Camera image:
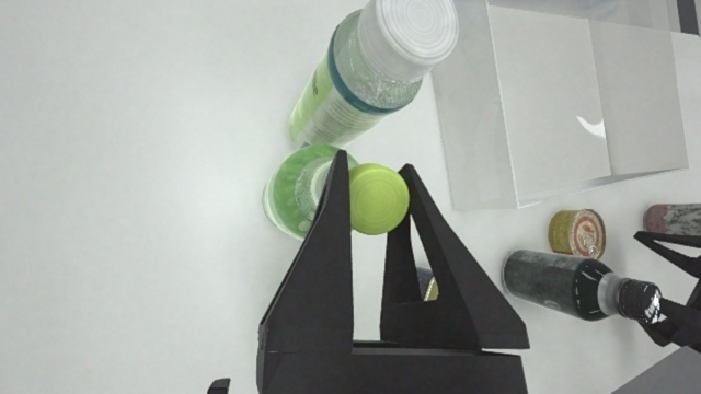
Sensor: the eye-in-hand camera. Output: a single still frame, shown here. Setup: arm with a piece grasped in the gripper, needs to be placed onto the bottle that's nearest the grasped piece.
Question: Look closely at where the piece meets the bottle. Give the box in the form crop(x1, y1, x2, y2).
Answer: crop(300, 140, 430, 270)
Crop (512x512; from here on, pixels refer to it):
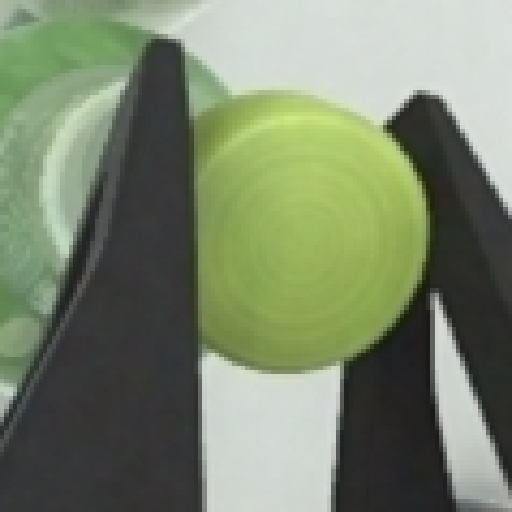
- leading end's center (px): (270, 221)
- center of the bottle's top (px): (183, 185)
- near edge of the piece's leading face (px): (140, 239)
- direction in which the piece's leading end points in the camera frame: [-0.21, -0.21, 0.95]
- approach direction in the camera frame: [-0.35, 0.05, 0.93]
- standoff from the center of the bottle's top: 10.2 mm
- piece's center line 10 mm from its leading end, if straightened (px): (309, 217)
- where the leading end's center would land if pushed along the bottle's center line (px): (235, 225)

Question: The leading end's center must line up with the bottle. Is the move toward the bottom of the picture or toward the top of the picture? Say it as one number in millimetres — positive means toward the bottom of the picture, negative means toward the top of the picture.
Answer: -6.0

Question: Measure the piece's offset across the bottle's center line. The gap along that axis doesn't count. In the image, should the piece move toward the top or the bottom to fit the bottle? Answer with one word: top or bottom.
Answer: top

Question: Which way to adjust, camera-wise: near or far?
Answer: Near.

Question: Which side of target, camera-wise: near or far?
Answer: Far.

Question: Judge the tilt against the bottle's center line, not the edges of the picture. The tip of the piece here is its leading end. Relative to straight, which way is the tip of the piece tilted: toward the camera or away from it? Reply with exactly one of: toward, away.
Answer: away

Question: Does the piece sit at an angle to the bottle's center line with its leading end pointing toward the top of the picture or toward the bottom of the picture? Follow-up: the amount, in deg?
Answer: up, 13 degrees

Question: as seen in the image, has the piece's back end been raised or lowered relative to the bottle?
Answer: it's been lowered.
